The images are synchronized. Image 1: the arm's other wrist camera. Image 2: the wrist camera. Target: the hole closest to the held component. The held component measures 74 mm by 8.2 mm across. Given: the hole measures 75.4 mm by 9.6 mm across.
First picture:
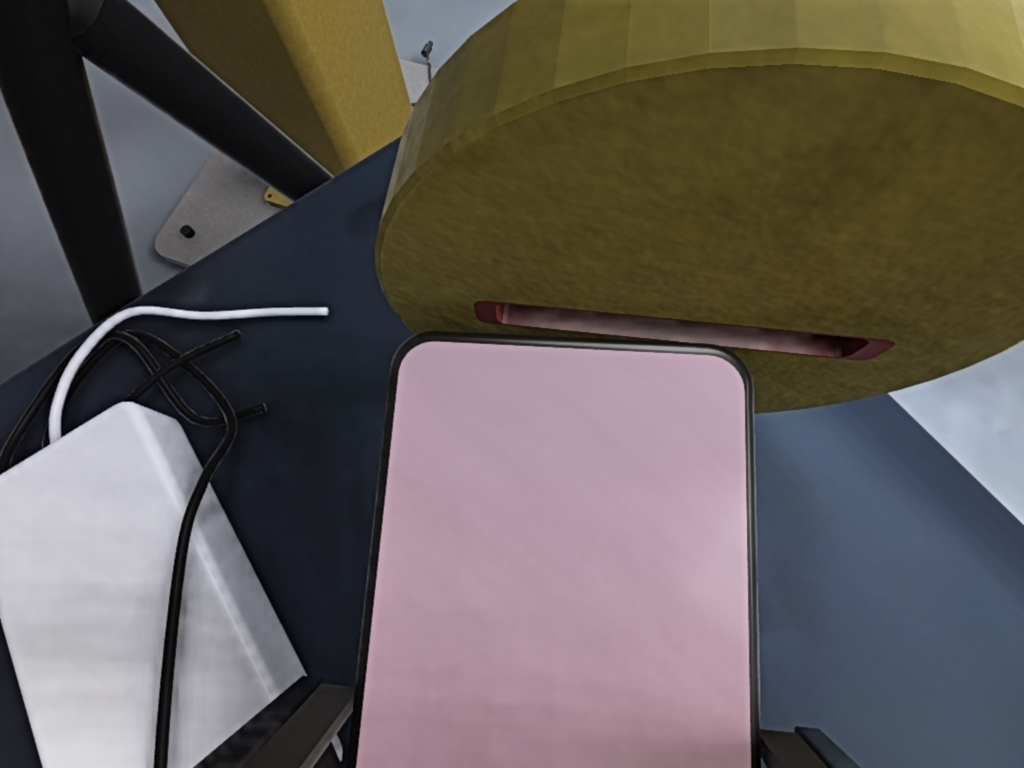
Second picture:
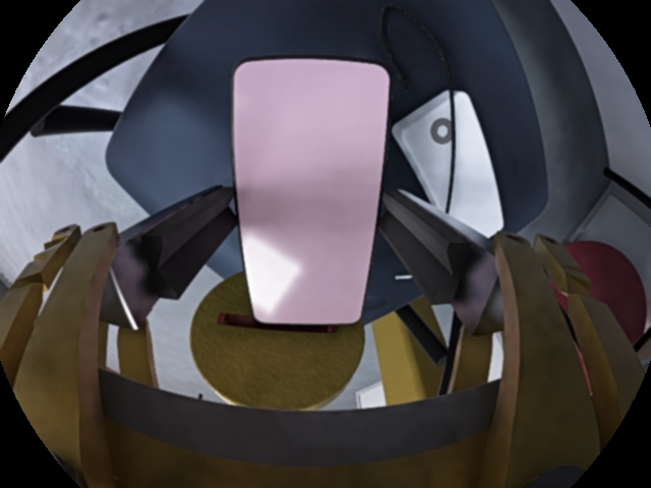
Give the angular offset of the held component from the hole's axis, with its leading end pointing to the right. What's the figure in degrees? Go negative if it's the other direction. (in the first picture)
-2
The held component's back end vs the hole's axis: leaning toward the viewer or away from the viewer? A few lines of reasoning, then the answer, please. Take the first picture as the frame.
If it were straight, the held component would be seen about 66° from end-on
It's seen about 74° from end-on
Its back end leans 74 - 66 = 8° away from the viewer, so its leading end points toward the viewer
Final answer: Away
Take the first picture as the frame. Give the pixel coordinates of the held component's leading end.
[568, 339]
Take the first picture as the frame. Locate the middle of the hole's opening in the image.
[673, 330]
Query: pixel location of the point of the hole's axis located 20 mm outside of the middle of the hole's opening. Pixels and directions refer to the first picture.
[670, 422]
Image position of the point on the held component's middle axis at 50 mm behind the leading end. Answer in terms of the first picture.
[557, 588]
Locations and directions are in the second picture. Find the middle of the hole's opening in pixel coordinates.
[275, 324]
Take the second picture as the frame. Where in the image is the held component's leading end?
[307, 322]
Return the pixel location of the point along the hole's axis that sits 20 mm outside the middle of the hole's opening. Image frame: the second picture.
[274, 306]
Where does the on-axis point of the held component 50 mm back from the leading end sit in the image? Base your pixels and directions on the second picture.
[307, 259]
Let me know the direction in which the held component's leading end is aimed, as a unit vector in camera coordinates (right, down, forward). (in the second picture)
[-0.04, 0.88, 0.46]
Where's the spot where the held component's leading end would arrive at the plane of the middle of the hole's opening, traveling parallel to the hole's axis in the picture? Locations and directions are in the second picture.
[307, 325]
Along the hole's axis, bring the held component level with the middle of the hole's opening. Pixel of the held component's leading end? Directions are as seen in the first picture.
[570, 321]
